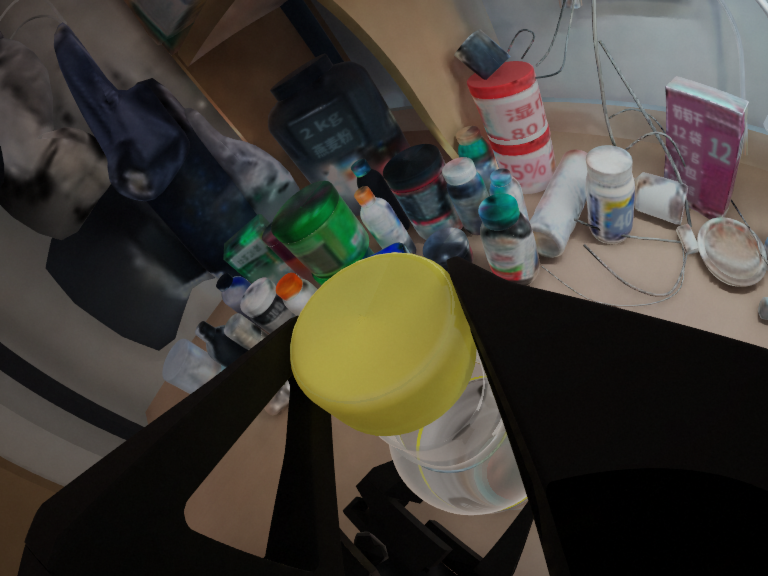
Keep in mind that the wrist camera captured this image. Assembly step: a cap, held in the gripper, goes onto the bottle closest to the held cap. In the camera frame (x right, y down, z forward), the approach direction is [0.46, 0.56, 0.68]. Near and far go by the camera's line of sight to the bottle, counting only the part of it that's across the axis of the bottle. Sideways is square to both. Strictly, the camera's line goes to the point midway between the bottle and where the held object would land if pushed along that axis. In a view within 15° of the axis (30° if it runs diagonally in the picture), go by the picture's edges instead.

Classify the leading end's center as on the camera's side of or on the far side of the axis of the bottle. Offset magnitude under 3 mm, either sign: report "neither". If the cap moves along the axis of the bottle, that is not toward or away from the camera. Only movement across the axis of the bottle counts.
far side

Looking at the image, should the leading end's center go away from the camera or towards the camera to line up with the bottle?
towards

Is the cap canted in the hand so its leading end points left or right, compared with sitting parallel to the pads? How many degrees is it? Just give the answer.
0°

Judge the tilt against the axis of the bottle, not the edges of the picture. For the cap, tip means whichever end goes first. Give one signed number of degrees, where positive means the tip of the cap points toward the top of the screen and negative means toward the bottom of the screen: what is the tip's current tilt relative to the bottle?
-6

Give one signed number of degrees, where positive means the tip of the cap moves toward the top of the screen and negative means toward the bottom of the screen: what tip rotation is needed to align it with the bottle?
6

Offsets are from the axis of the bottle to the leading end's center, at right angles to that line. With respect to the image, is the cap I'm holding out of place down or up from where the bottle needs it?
up

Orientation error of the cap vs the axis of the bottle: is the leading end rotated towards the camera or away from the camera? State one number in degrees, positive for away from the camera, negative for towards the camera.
0

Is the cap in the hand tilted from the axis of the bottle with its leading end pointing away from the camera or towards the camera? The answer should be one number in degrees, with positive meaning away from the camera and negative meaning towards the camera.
0

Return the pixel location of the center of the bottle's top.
x=422, y=385

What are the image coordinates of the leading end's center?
x=395, y=358

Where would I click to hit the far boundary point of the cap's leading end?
x=353, y=319

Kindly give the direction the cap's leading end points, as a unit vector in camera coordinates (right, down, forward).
[0.39, 0.63, 0.67]

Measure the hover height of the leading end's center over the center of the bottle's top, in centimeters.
1.2

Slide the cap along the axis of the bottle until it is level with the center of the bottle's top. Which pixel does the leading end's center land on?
x=414, y=375
